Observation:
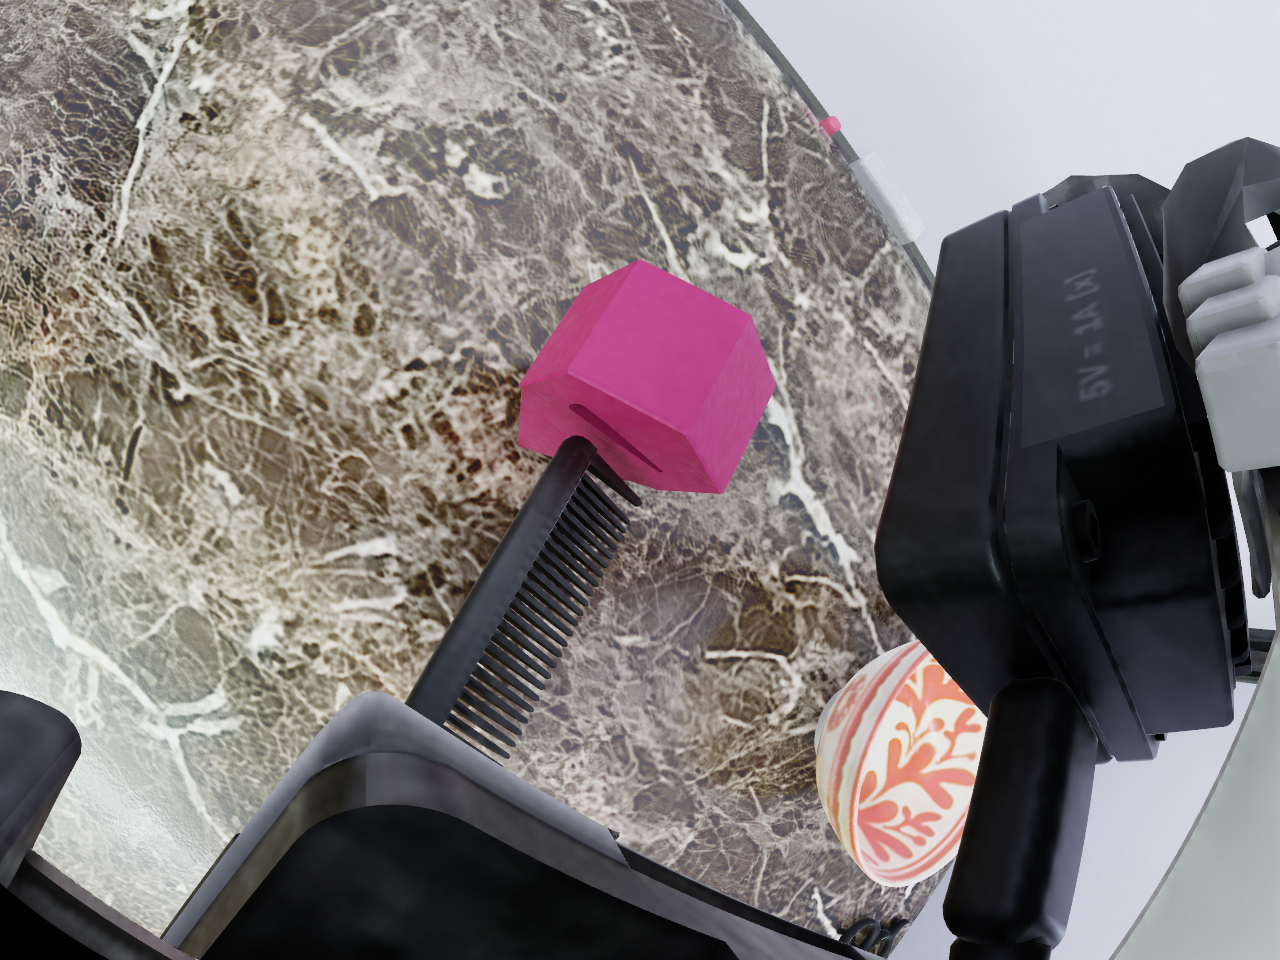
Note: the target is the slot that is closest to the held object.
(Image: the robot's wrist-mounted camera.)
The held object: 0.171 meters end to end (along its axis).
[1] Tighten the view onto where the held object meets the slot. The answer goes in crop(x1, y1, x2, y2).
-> crop(320, 320, 780, 780)
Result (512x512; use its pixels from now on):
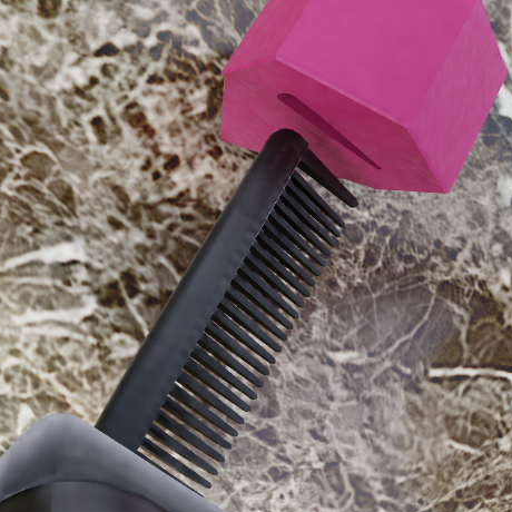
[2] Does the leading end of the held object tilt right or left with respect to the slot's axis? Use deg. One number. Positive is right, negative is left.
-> -1
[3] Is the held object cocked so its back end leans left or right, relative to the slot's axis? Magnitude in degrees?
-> 1 degree right
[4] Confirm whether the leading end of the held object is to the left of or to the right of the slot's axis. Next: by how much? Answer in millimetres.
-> 1.2 mm right
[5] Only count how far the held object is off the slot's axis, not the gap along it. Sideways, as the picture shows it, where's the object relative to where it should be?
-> Too far right
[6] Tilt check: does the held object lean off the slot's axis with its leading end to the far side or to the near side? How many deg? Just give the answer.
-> 23 degrees to the far side
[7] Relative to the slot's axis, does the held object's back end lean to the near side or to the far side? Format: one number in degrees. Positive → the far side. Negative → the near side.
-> -23
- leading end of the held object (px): (320,164)
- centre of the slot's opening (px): (332,132)
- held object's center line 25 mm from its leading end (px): (272,254)
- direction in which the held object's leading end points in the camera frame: [0.35, -0.71, 0.62]
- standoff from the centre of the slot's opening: 6.9 mm
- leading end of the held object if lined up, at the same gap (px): (316,159)
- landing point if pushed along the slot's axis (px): (336,137)
